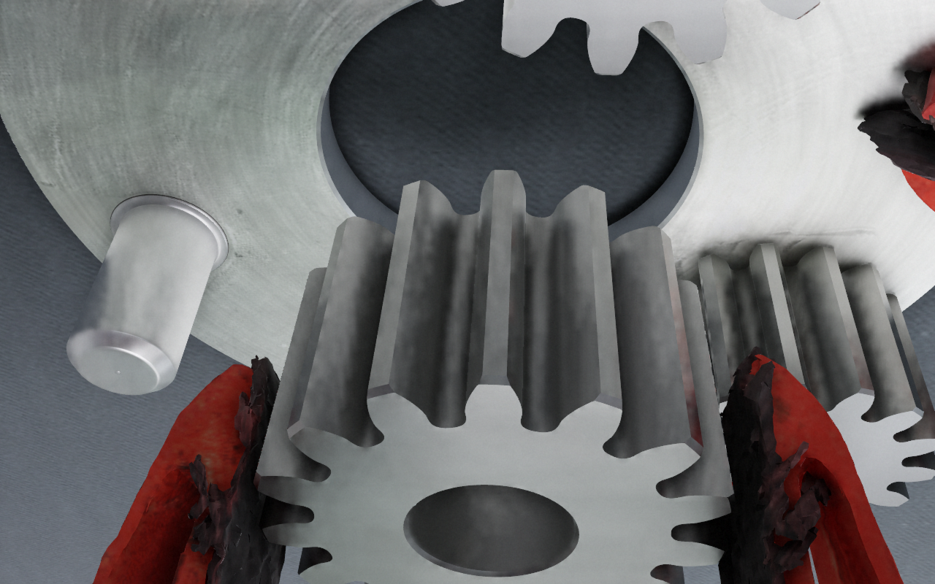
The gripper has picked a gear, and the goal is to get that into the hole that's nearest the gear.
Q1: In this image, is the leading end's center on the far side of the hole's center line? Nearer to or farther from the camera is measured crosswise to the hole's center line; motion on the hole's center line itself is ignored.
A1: no
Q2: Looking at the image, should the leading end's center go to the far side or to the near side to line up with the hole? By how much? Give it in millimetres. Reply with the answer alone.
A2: far side, 3 mm
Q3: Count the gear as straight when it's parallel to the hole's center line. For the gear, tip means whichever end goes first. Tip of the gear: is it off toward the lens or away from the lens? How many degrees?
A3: Away from the lens, 5°
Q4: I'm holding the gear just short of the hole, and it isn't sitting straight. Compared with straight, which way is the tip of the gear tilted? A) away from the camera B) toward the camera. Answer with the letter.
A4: A
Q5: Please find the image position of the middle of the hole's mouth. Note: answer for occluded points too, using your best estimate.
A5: (507, 157)
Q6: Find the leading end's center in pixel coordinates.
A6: (499, 324)
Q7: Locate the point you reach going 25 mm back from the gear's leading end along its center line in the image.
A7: (491, 527)
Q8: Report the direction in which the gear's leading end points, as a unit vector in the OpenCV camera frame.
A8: [0.06, -0.70, 0.71]
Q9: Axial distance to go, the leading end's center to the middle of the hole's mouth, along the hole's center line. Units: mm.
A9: 31 mm
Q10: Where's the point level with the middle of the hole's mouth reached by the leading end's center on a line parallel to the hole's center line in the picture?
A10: (508, 138)
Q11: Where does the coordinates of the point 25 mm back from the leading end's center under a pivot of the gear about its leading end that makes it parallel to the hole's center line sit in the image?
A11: (489, 538)
